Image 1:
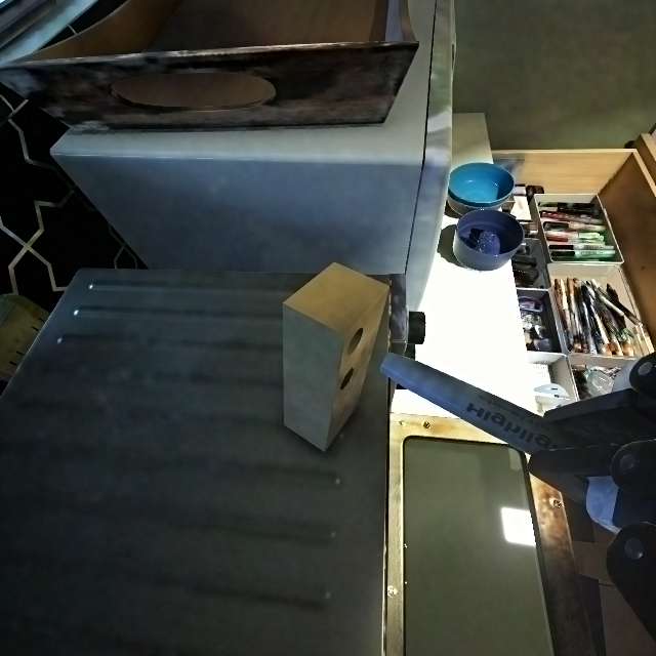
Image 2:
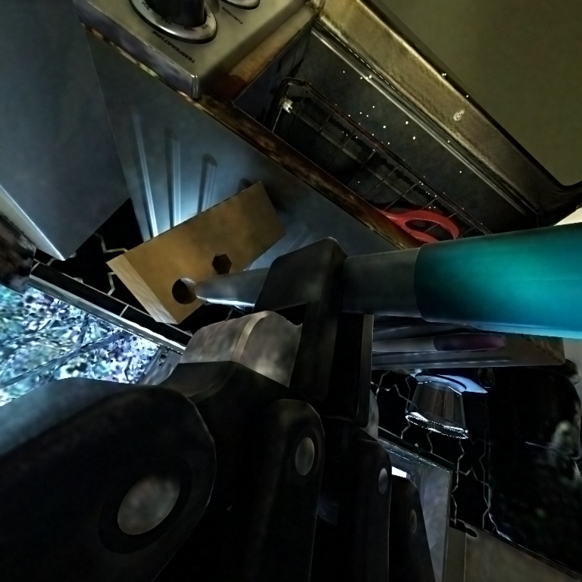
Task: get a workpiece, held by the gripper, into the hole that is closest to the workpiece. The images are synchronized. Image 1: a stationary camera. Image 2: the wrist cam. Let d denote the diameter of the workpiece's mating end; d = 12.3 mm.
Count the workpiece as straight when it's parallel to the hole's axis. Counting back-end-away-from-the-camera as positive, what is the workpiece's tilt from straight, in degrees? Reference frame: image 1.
-2.0 degrees
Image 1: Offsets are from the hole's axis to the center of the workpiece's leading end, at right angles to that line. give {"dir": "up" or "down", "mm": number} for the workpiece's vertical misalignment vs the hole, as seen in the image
{"dir": "down", "mm": 1.6}
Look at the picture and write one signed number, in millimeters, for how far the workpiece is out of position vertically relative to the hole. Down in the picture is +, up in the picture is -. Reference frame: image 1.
+1.6 mm
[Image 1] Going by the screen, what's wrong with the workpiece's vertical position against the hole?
It's low
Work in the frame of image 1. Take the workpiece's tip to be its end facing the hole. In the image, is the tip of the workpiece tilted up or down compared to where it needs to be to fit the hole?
down
